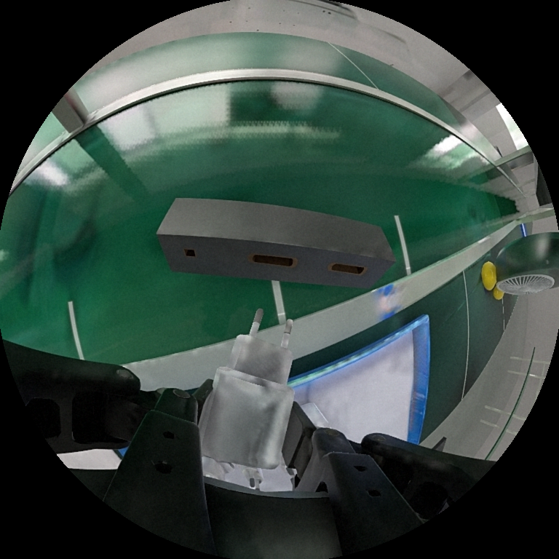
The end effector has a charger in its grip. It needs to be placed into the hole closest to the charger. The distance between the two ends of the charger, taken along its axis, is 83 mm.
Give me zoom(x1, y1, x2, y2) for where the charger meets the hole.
zoom(140, 220, 390, 470)
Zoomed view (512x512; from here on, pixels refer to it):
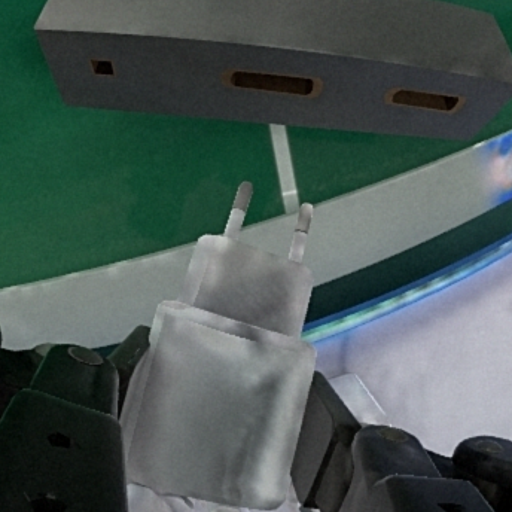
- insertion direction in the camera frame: [-0.02, -0.84, 0.54]
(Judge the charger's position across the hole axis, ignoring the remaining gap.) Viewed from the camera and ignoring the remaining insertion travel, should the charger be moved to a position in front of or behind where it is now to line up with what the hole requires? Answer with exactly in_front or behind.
in_front
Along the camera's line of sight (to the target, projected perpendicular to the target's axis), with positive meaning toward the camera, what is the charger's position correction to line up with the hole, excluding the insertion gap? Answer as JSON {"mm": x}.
{"mm": 6.6}
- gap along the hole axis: 34.8 mm
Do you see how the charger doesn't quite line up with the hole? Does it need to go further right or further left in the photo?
It needs to go further left.
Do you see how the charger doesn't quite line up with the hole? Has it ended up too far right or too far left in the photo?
It's ended up too far right.
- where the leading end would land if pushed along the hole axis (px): (277, 95)
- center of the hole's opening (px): (272, 82)
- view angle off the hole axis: 51°
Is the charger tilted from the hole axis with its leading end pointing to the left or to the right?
right
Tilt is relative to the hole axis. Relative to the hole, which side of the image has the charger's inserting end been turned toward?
Right
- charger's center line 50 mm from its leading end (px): (228, 367)
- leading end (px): (278, 193)
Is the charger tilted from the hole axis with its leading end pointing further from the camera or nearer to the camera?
further
